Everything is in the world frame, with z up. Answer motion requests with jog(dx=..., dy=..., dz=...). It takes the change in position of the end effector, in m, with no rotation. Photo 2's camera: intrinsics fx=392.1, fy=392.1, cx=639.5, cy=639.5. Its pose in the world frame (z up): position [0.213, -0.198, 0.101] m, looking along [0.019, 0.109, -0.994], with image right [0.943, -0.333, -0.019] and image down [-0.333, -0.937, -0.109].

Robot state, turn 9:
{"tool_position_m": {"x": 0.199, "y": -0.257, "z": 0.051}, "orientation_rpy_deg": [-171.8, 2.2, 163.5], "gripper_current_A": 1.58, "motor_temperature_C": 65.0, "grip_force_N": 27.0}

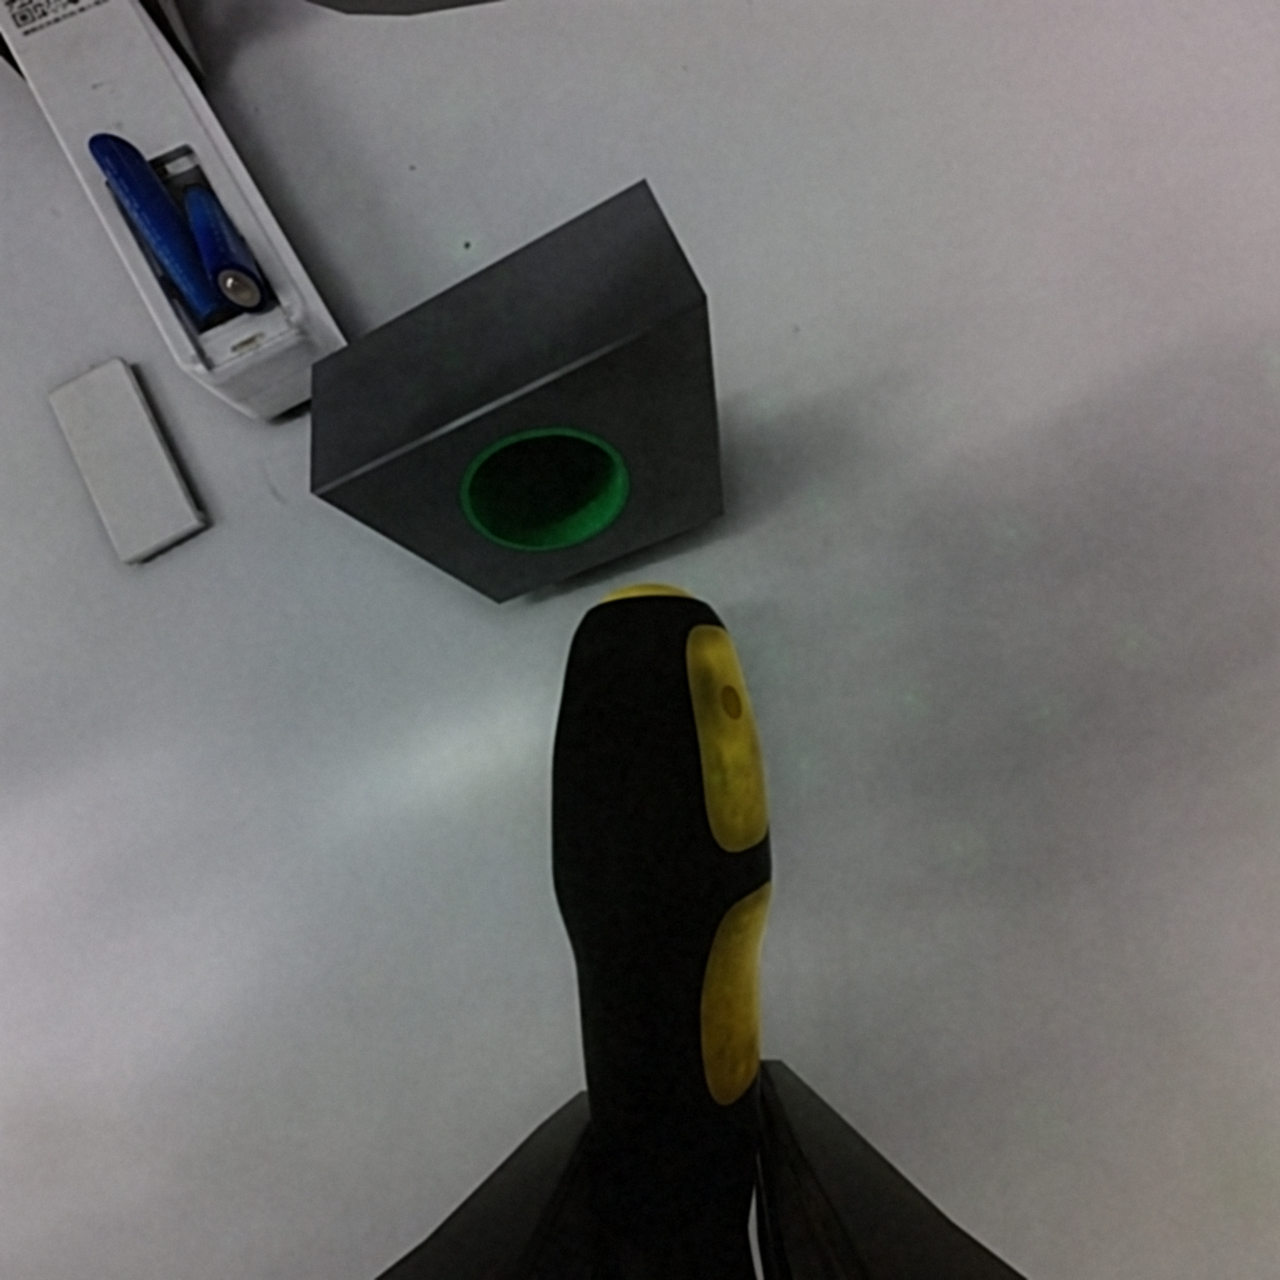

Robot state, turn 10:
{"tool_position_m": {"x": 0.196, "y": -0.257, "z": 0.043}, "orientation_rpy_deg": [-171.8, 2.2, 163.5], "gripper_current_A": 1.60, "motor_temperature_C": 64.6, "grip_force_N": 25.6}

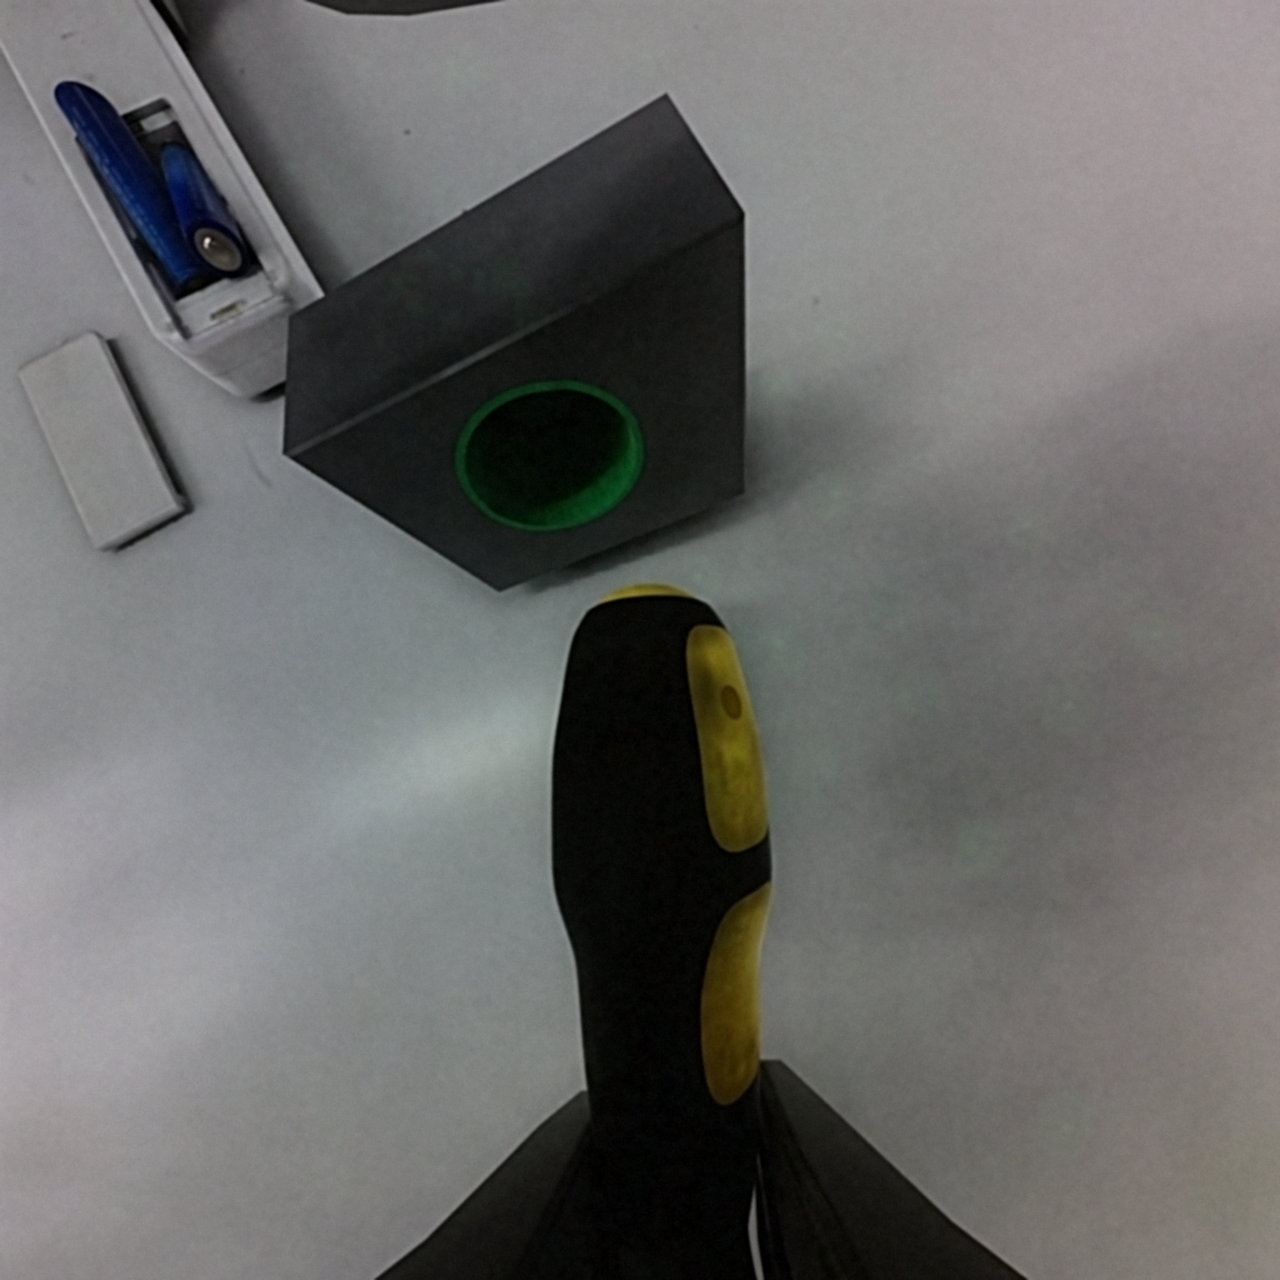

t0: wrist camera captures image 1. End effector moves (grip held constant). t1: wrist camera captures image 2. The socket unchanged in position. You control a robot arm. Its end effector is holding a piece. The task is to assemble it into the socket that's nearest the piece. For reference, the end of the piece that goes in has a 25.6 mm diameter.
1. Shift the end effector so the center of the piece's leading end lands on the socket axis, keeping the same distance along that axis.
jog(dx=-0.008, dy=0.000, dz=-0.003)
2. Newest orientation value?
[-171.8, 2.2, 163.5]
